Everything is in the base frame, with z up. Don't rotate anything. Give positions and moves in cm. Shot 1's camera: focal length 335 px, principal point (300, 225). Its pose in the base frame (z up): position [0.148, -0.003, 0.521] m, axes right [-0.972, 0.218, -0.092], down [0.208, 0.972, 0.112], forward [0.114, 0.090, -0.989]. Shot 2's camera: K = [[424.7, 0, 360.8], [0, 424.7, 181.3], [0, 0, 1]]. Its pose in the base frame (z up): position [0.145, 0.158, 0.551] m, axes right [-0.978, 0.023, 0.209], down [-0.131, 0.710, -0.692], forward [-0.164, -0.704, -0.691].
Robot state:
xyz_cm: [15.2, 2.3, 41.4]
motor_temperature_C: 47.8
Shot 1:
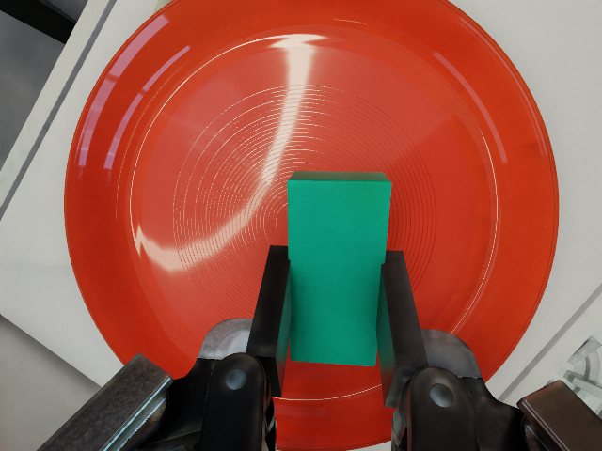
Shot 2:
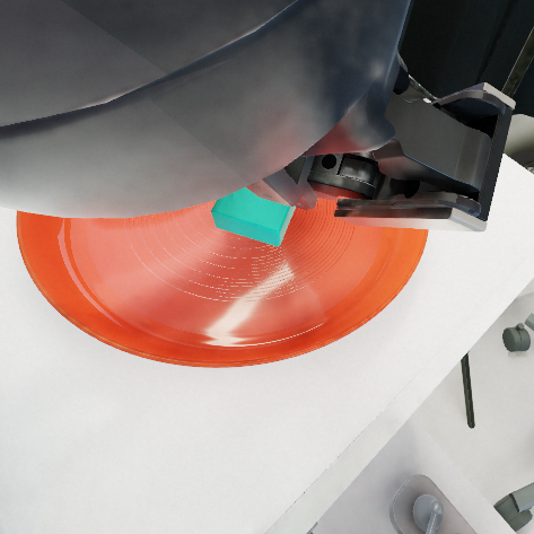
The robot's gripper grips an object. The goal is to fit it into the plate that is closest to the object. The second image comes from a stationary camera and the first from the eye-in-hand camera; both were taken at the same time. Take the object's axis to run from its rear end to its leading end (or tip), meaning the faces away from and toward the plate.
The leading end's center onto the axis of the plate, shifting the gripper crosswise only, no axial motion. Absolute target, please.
[16.5, 1.1, 41.4]
